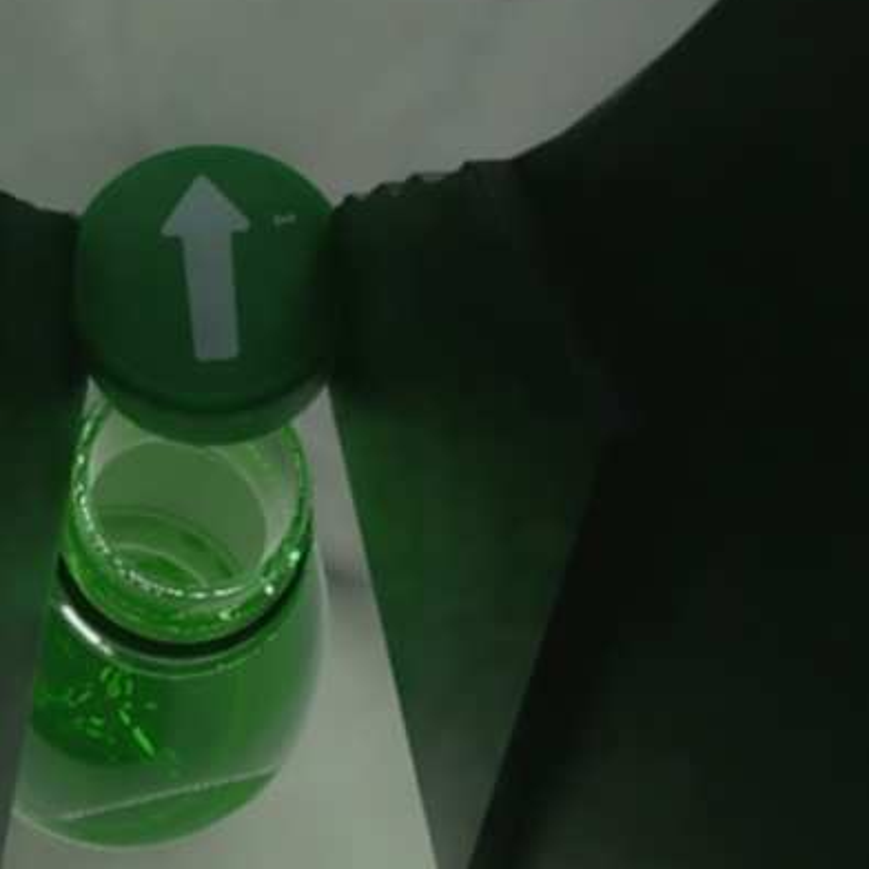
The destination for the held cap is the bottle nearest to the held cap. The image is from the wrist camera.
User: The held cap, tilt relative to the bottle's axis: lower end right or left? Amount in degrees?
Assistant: 6° right
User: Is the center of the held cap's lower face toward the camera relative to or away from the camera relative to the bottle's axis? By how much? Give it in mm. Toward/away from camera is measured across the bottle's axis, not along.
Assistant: 17 mm away
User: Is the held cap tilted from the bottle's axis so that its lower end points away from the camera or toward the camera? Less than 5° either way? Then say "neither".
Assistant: away
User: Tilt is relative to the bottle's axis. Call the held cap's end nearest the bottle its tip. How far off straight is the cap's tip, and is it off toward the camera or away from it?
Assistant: 10°, away from the camera
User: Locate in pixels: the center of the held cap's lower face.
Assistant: x=210, y=311
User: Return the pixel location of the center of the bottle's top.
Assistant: x=194, y=473
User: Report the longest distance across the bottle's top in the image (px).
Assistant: 244
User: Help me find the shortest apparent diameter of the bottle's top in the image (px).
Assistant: 232
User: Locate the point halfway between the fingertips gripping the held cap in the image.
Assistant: x=207, y=203
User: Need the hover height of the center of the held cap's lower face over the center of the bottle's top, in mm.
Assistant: 4
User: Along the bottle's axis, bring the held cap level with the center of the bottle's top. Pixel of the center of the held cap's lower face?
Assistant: x=206, y=326
